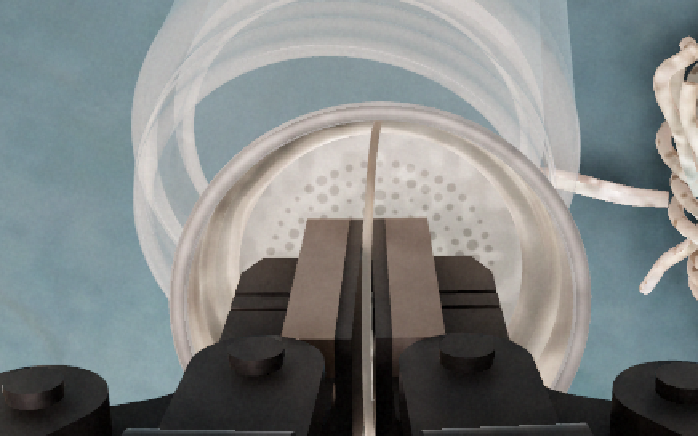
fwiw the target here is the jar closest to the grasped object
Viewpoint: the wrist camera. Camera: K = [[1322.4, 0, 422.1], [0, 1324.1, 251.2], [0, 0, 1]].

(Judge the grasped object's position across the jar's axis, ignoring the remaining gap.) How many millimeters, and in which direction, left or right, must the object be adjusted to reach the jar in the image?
6.1 mm, left
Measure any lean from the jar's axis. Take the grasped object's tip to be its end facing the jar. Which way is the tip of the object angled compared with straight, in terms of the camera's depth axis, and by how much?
Away from the camera, 17.7°
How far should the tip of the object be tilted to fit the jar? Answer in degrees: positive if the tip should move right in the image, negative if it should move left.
+2.1°
